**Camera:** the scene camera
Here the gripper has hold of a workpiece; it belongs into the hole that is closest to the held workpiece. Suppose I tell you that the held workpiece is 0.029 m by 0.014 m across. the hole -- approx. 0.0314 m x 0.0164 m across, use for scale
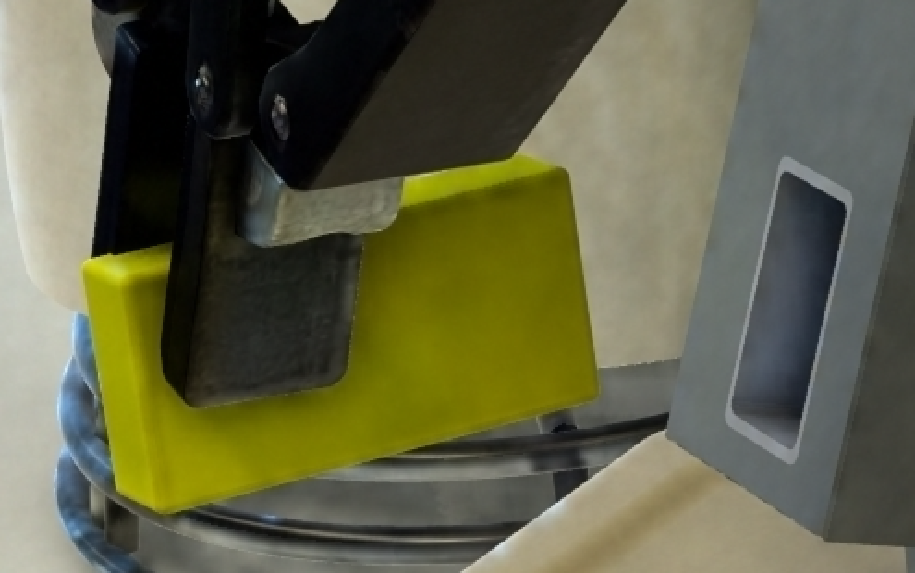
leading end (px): (562, 275)
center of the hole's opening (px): (788, 309)
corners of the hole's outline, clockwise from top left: (782, 168), (848, 205), (794, 452), (729, 411)
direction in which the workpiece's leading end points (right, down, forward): [0.89, -0.23, 0.40]
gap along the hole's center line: 31.3 mm
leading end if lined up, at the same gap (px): (566, 292)
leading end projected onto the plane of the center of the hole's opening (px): (784, 292)

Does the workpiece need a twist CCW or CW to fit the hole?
It needs an 8° twist CW.

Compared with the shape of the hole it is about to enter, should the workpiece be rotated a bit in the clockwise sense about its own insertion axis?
Yes

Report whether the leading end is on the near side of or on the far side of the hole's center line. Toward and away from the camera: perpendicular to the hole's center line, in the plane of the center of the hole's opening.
far side

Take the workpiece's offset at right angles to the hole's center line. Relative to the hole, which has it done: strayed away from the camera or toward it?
away

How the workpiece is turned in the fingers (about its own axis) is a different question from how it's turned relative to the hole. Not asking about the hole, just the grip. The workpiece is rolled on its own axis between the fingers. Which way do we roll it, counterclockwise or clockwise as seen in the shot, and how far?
Clockwise, 22°

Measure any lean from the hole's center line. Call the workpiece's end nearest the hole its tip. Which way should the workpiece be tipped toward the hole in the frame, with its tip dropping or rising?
dropping

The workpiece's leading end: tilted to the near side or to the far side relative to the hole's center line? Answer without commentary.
near side

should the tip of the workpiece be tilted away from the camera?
yes
